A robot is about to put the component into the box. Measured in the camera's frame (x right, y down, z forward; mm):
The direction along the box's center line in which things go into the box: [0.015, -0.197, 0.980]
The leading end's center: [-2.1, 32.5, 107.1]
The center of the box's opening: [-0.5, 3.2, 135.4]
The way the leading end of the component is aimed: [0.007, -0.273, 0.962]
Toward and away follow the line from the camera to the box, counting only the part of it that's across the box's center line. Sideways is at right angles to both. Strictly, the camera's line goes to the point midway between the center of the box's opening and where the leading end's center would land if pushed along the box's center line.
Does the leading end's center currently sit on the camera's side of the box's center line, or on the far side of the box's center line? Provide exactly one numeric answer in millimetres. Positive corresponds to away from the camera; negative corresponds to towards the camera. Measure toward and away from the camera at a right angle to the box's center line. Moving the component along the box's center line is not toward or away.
23.2
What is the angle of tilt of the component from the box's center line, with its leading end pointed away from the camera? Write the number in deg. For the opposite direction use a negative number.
-4
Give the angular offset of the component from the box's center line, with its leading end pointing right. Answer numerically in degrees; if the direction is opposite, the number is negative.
-1
